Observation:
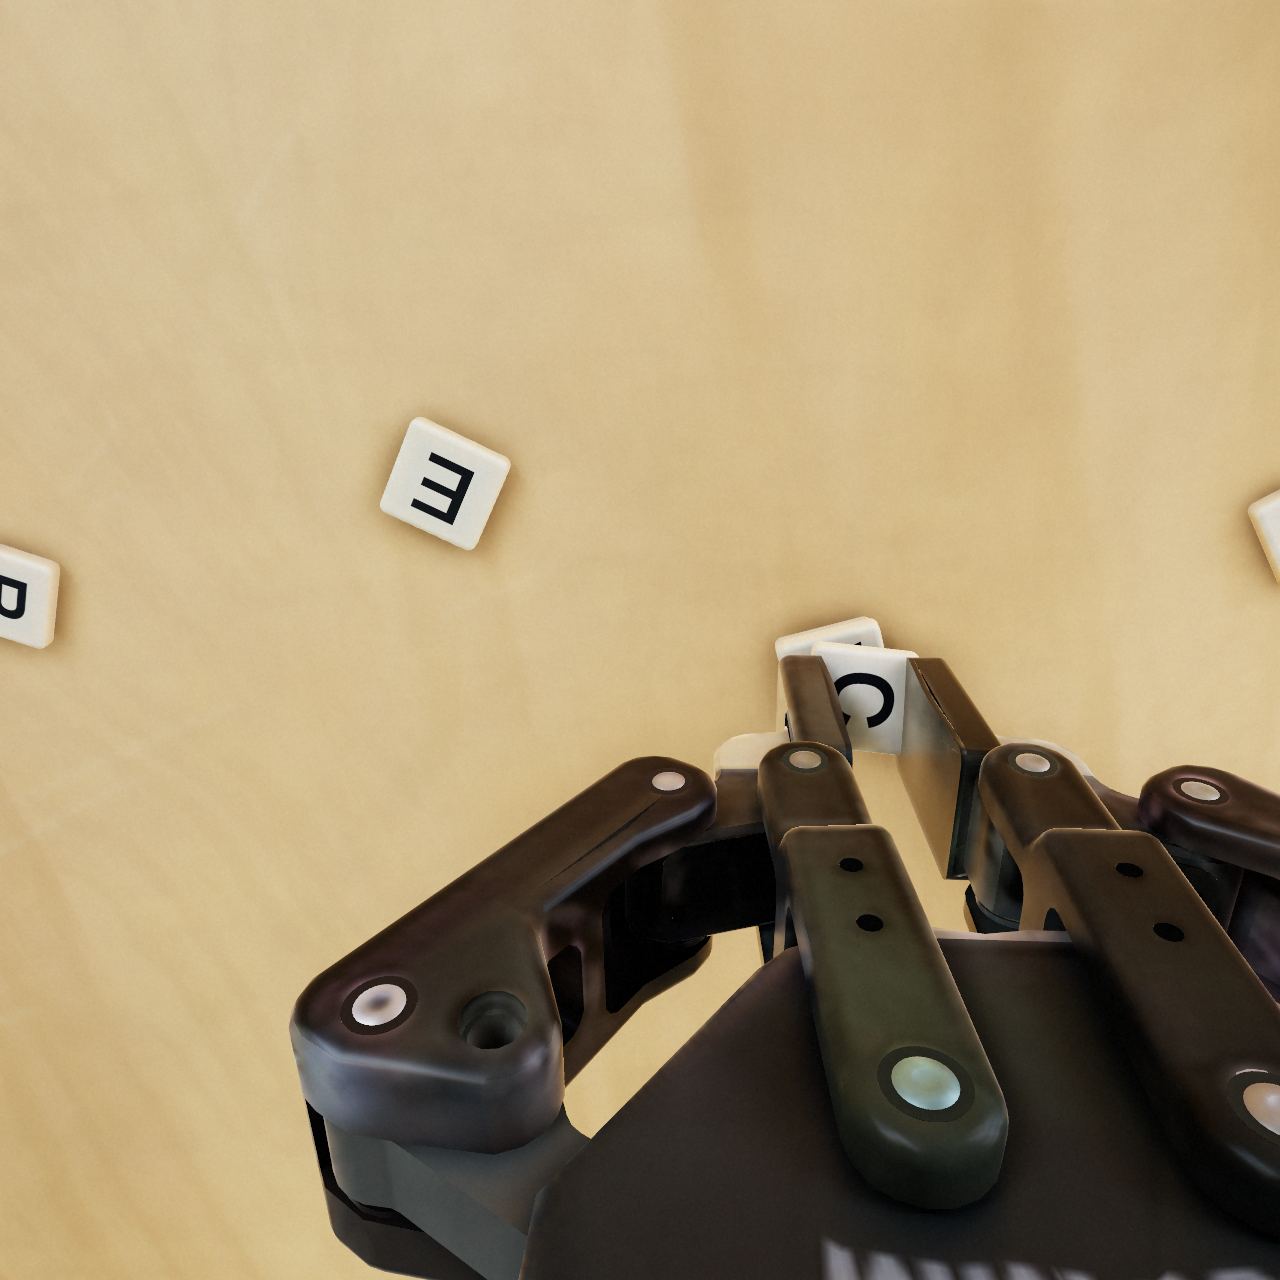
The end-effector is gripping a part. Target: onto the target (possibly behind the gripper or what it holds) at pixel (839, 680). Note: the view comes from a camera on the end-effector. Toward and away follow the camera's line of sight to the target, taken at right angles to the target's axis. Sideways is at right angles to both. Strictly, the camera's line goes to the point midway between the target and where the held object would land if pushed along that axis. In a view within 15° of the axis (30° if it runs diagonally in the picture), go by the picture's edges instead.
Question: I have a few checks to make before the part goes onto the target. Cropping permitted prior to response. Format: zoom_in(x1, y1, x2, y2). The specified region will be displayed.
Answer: zoom_in(750, 570, 1010, 830)
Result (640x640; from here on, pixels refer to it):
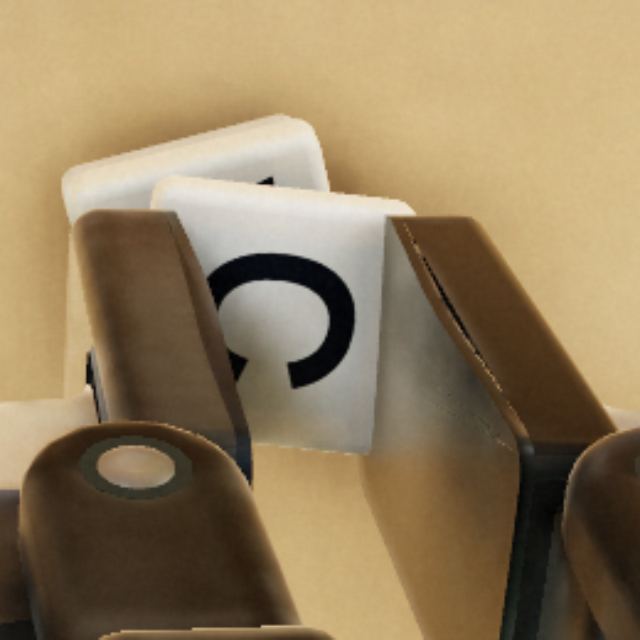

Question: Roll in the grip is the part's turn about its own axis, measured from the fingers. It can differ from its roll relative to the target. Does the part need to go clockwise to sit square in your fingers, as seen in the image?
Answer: No

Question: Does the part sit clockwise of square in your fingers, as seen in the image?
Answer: Yes

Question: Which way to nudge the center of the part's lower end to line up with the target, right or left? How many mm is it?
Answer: Left, 2.2 mm

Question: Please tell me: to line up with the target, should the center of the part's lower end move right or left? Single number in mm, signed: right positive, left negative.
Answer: -2.2

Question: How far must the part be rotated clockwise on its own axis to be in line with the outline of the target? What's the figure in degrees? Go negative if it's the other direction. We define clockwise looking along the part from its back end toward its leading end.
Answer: -22.4

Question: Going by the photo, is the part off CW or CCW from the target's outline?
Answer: It's off 22.4° CW.

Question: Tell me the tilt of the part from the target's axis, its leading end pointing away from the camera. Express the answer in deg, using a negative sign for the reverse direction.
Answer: 9.2

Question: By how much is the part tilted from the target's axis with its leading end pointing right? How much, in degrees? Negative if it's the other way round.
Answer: -3.5
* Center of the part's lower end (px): [262, 307]
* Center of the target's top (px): [220, 271]
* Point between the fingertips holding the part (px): [261, 332]
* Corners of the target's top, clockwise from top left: [69, 194], [319, 132], [366, 346], [126, 403]
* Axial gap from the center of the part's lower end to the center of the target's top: 7.6 mm
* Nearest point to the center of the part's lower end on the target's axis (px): [235, 319]
